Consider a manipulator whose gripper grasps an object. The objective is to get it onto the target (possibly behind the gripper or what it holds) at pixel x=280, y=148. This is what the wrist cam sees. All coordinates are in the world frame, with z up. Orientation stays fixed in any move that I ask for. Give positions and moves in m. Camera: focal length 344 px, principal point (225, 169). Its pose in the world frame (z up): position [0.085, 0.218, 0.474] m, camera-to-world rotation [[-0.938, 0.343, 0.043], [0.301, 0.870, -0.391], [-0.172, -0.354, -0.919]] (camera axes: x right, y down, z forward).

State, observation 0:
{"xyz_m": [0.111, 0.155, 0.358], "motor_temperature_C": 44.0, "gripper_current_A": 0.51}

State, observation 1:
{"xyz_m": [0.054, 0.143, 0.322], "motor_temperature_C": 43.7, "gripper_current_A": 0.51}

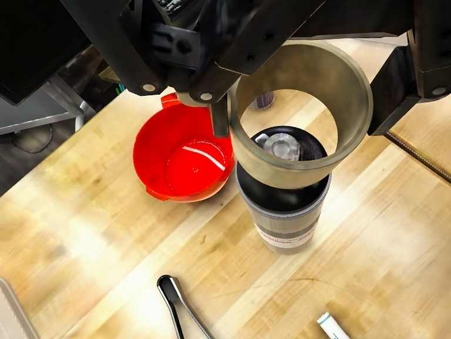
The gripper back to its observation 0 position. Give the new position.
[0.111, 0.155, 0.358]
